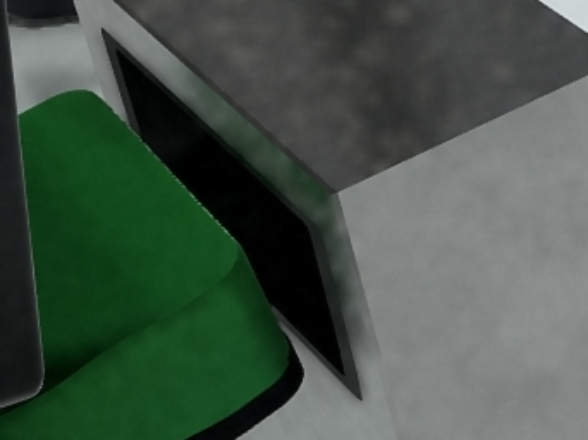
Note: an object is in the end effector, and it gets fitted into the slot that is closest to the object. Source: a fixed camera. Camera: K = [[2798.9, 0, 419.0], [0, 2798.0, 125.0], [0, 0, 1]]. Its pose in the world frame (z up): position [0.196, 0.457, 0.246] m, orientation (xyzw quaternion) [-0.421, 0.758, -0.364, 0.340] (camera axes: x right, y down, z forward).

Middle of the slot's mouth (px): [226, 206]
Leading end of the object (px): [199, 223]
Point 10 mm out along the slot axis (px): [152, 240]
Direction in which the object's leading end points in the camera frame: [0.83, -0.51, 0.21]
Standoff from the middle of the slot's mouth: 5.2 mm
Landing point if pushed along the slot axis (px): [237, 205]

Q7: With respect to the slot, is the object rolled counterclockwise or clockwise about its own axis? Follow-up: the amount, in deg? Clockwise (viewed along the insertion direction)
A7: 0°

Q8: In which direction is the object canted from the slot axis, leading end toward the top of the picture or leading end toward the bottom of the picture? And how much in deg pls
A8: Up, 7°

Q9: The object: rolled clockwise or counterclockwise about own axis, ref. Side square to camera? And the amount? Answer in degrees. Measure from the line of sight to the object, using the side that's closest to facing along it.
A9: Clockwise, 33°

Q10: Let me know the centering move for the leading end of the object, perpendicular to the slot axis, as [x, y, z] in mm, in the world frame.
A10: [4.7, 0.3, -2.3]

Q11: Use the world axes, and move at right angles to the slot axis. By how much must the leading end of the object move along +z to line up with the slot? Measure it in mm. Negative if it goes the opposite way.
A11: -2.3

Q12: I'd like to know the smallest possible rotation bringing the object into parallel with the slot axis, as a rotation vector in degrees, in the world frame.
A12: [9, 0, 1]

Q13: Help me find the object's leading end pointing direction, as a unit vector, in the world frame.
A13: [0.03, -0.99, 0.15]

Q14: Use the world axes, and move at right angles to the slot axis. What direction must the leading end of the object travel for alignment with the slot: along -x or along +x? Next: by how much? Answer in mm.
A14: +x, 4.7 mm

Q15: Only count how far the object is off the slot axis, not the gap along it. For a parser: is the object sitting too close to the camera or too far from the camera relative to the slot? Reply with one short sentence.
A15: It is too close to the camera.

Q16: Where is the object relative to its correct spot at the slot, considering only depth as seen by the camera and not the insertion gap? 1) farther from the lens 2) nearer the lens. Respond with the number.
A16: 2

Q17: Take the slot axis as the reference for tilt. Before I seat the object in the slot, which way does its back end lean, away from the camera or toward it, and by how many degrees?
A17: Away from the camera, by 6 degrees.

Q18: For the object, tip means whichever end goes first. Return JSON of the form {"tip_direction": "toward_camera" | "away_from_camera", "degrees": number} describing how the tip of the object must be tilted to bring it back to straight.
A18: {"tip_direction": "away_from_camera", "degrees": 6}
